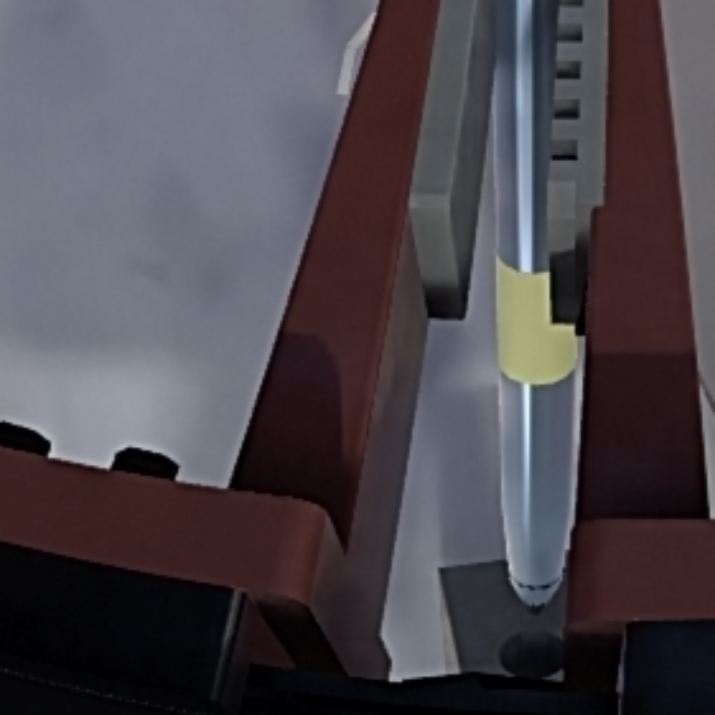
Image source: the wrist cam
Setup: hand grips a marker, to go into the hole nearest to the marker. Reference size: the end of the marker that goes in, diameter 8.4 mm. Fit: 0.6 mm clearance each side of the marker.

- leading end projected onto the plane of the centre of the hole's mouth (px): (536, 654)
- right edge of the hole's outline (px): (569, 653)
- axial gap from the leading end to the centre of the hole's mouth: 11.0 mm
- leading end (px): (535, 609)
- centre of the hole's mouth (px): (533, 654)
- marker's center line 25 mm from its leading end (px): (536, 501)

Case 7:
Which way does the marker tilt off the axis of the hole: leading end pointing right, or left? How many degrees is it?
1° left

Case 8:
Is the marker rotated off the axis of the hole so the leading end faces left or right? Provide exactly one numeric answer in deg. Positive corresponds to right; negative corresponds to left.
-1

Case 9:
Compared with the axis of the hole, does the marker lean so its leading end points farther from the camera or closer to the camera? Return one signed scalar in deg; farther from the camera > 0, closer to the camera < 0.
5

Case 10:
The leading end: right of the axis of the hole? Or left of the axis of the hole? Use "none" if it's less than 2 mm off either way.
none

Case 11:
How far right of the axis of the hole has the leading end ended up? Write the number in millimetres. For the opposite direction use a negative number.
0.4
